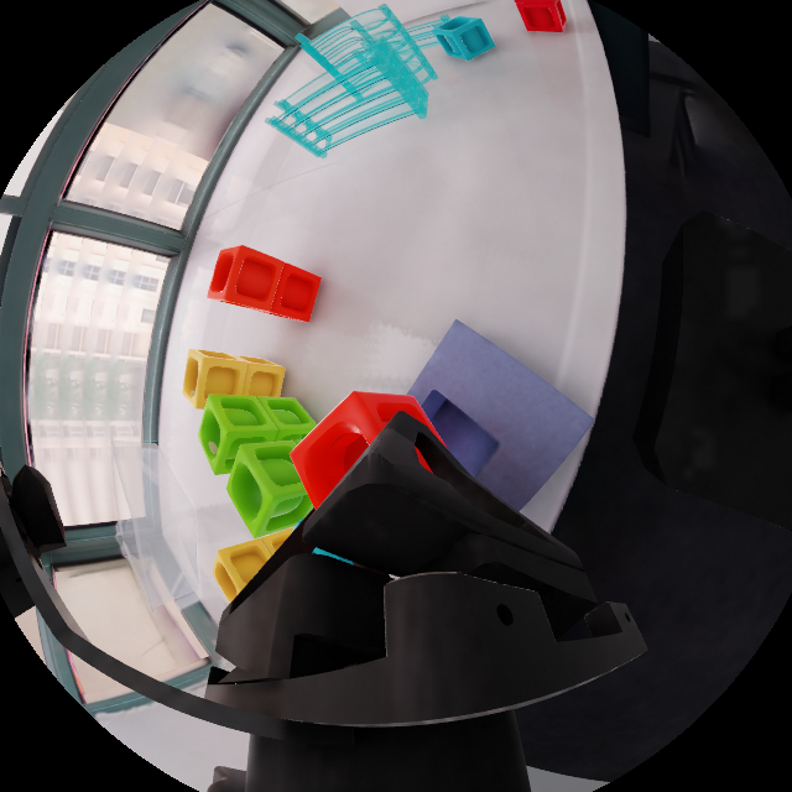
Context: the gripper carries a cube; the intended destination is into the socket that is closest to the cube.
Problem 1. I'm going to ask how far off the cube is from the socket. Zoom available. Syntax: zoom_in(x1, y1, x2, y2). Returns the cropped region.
zoom_in(280, 320, 520, 560)
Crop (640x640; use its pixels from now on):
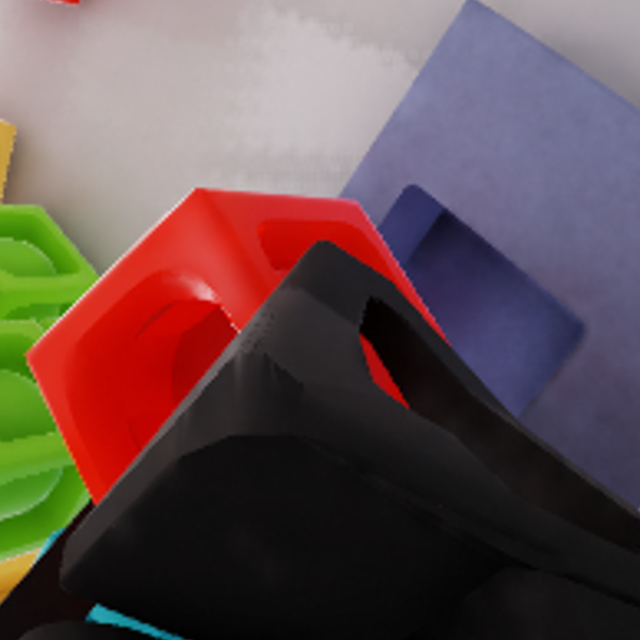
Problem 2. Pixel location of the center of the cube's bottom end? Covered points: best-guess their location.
(331, 370)
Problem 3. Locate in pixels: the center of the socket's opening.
(429, 342)
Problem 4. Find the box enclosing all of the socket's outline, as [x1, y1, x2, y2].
[292, 179, 590, 500]
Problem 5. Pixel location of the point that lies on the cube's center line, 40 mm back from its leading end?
(185, 410)
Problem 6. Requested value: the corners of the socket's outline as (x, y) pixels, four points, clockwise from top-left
(410, 179), (590, 327), (444, 500), (292, 351)
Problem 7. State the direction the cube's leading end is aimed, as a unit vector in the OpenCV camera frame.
[0.52, 0.04, 0.86]
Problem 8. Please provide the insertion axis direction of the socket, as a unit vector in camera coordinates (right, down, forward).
[0.53, 0.03, 0.85]
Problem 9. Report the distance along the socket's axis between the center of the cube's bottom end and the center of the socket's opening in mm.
24.2 mm
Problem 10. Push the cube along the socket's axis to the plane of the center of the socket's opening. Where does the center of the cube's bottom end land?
(392, 353)
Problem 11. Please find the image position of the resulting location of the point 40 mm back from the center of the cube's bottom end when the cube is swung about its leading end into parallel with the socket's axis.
(182, 410)
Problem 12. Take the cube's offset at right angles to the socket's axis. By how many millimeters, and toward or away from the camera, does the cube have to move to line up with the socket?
8.6 mm toward the camera.
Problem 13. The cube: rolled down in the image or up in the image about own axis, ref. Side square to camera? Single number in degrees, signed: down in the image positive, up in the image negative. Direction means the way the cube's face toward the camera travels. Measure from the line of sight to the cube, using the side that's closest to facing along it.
-17
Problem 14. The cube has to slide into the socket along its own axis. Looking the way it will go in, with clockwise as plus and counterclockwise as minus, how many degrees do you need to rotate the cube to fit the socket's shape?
-17°
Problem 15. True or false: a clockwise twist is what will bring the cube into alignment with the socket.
False
